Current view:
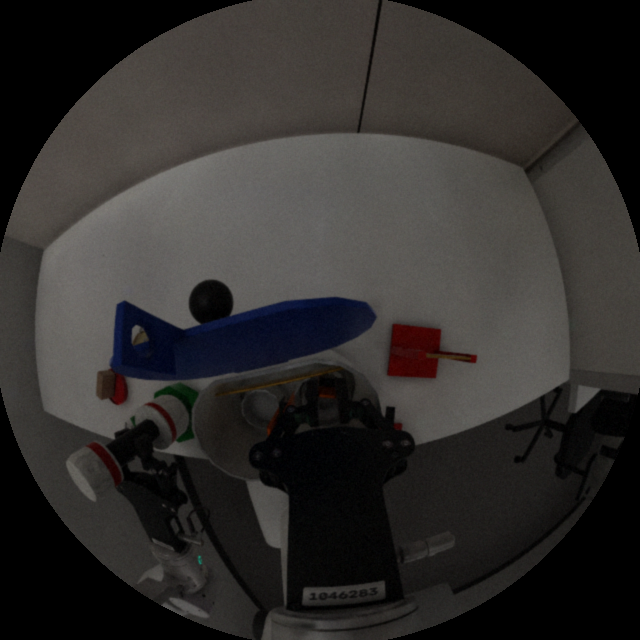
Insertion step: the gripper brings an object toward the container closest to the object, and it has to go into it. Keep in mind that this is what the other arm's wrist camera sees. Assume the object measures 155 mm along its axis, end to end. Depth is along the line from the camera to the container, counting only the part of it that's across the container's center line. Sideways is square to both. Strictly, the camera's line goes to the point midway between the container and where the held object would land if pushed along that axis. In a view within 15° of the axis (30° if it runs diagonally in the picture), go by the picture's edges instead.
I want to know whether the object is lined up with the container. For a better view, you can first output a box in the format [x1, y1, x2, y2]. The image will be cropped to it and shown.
[80, 330, 270, 520]
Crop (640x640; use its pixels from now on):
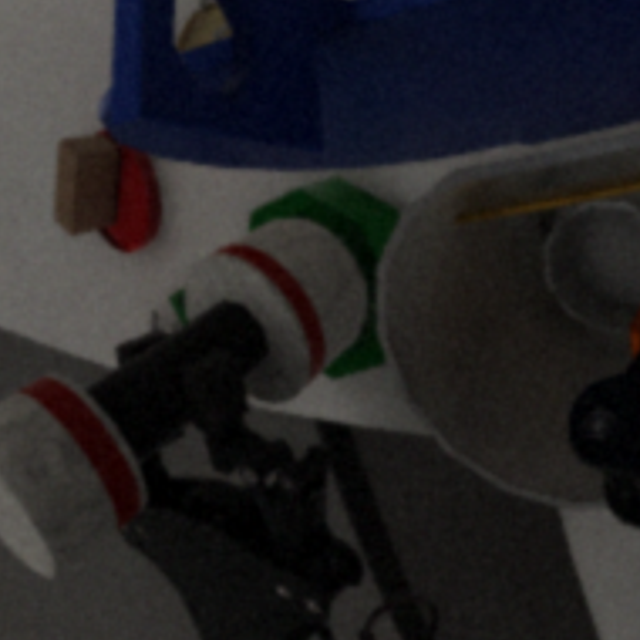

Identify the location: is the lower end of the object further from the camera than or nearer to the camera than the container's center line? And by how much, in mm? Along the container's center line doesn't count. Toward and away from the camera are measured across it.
19.5 mm nearer

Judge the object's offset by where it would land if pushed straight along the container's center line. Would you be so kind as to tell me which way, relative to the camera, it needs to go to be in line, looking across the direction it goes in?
Away from the camera

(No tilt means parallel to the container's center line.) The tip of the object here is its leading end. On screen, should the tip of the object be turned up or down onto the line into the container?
down

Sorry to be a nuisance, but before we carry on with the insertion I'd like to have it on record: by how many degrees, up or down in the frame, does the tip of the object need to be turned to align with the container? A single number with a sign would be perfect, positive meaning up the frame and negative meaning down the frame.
-6°

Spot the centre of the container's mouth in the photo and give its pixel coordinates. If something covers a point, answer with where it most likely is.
(313, 287)

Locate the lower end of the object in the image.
(313, 280)

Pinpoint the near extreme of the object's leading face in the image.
(355, 258)

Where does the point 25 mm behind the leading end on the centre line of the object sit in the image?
(276, 307)

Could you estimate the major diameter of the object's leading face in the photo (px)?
136

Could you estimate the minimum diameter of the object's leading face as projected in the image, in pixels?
88

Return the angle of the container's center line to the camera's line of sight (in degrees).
43

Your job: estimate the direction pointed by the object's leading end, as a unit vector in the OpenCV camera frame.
[-0.03, -0.03, 1.00]

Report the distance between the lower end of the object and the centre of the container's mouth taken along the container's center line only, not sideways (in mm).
19.1

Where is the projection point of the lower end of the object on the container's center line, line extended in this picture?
(285, 301)

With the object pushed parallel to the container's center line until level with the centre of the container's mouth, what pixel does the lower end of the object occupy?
(341, 266)
